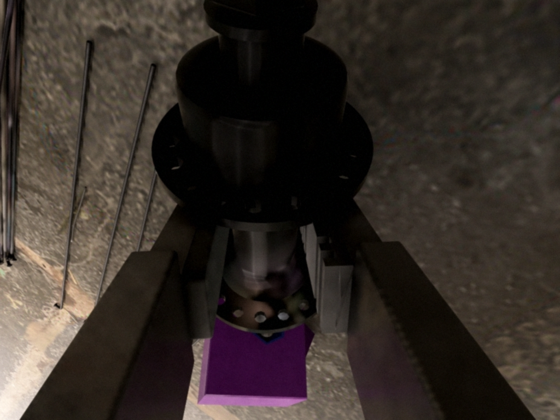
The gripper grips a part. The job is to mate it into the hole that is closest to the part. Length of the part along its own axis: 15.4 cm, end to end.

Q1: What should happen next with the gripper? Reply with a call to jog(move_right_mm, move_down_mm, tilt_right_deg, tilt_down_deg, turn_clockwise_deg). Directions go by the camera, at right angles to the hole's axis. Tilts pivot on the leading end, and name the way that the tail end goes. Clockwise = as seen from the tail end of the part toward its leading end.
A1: jog(2.8, -4.4, 15, 5, 0)

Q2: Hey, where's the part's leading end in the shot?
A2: (267, 328)

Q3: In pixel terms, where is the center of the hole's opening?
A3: (268, 324)

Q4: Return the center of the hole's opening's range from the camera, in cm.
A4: 16.8 cm

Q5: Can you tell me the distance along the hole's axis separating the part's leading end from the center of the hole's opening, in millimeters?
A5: 9.2 mm

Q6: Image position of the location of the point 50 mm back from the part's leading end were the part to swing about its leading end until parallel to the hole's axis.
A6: (308, 283)

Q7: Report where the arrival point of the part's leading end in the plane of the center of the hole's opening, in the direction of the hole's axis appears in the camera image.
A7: (261, 334)

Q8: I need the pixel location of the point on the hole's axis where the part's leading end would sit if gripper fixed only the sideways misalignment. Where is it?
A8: (273, 318)
